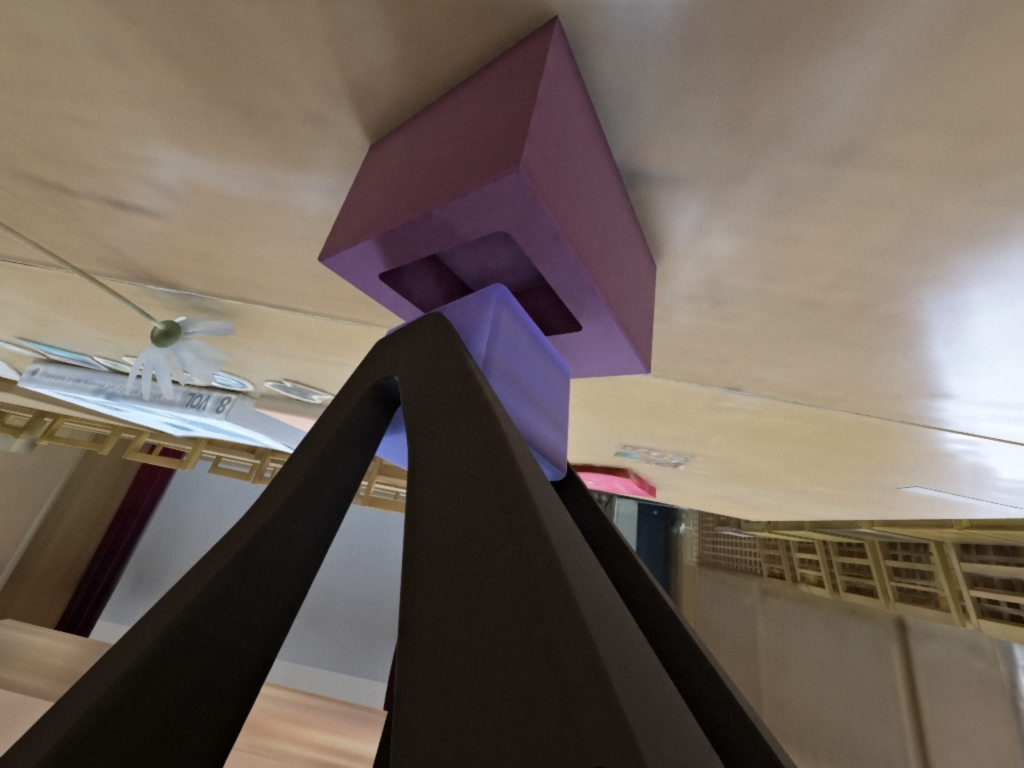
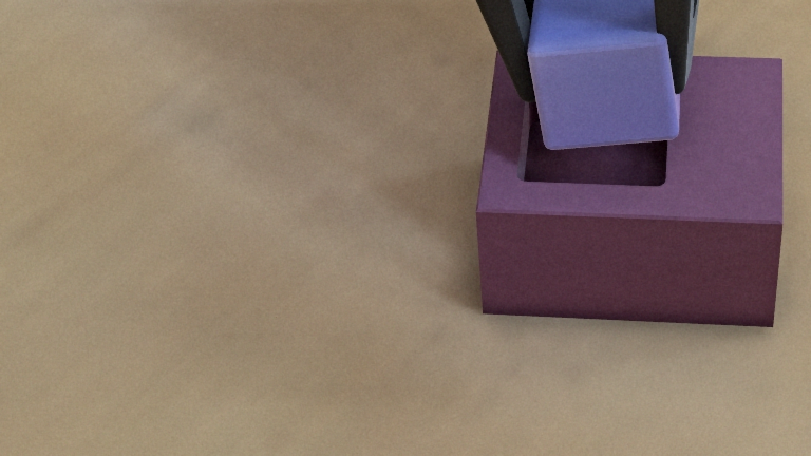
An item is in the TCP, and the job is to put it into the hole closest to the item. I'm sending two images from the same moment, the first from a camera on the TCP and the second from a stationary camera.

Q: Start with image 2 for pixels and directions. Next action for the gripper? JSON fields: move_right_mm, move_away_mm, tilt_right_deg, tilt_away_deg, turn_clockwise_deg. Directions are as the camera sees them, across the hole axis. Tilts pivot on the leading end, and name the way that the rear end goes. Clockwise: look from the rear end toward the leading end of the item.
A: {"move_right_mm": -4.2, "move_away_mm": 1.7, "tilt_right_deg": 8, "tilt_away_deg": -10, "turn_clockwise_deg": 1}

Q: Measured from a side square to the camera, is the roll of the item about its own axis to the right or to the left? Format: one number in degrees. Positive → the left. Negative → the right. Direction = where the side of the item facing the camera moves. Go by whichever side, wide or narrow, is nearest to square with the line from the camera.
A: 7
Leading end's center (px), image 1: x=481, y=347
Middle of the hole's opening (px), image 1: x=482, y=303
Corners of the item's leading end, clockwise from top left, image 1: x=385, y=327, x=502, y=276, x=573, y=367, x=468, y=394
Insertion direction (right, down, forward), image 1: [0.19, -0.92, 0.35]
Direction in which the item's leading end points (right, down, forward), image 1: [0.12, -0.83, 0.54]
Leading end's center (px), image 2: x=614, y=107
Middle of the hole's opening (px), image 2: x=595, y=128
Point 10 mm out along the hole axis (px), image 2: x=594, y=95
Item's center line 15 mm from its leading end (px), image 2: x=605, y=49
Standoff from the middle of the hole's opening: 8.1 mm
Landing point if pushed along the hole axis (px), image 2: x=614, y=133
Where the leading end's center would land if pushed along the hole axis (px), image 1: x=489, y=315
